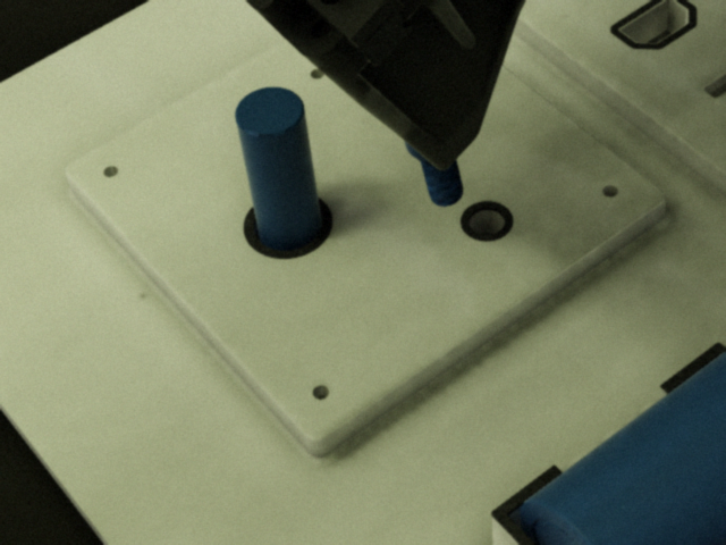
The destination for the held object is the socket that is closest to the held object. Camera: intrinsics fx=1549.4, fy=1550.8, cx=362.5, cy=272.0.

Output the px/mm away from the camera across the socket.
3.1
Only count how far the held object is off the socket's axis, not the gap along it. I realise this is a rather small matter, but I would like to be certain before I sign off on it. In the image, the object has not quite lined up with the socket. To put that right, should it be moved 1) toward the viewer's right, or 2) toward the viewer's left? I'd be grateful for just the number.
1
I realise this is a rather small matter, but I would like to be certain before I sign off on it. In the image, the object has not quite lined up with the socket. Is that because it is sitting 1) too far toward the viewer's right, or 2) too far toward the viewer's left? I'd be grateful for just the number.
2
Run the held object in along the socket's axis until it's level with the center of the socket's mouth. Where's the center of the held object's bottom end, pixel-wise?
(448, 230)
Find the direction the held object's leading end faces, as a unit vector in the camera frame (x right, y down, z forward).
[0.20, 0.56, 0.80]
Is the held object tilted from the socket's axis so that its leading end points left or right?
right
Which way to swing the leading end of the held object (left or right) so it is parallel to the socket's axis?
left
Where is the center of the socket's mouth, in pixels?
(486, 221)
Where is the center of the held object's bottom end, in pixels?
(446, 192)
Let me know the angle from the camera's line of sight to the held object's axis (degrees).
38
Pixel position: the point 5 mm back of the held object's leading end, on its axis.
(443, 180)
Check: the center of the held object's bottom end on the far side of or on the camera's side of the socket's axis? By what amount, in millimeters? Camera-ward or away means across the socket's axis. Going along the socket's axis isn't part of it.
3 mm to the camera's side
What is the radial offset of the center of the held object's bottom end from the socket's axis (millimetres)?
10
